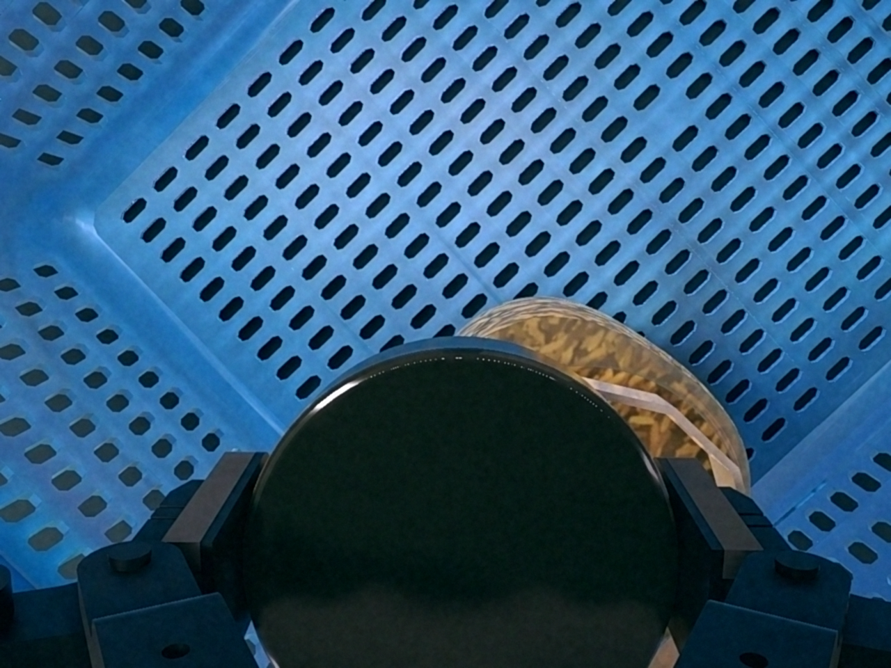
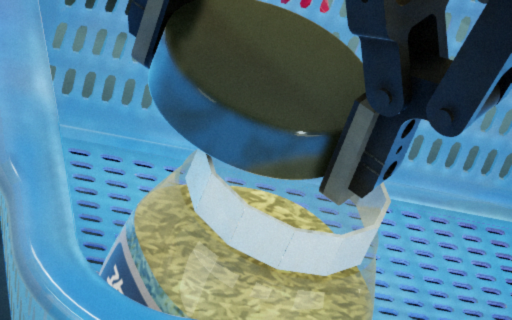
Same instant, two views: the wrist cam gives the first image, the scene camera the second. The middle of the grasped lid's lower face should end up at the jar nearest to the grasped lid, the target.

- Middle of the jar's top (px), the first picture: (591, 556)
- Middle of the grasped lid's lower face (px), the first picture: (459, 528)
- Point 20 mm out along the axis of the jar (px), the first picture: (611, 601)
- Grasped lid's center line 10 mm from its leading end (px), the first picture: (459, 549)
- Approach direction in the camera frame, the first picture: [0.01, -0.09, 1.00]
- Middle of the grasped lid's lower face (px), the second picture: (252, 109)
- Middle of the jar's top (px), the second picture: (297, 170)
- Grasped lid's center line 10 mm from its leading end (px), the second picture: (264, 82)
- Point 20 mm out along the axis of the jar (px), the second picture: (322, 116)
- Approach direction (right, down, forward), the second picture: [-0.35, 0.77, 0.54]
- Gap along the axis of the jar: 4 mm
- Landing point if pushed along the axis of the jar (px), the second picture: (247, 121)
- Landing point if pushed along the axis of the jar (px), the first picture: (459, 520)

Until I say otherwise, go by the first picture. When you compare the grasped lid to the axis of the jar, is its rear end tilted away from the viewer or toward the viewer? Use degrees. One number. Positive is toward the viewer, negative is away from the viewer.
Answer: -1.1

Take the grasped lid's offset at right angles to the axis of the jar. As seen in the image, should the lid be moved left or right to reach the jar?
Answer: Right

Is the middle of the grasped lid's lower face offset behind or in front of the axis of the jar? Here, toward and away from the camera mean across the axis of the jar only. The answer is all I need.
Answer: In front

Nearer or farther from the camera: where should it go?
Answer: farther

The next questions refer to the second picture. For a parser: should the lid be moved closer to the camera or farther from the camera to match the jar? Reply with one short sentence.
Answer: It should be moved closer to the camera.
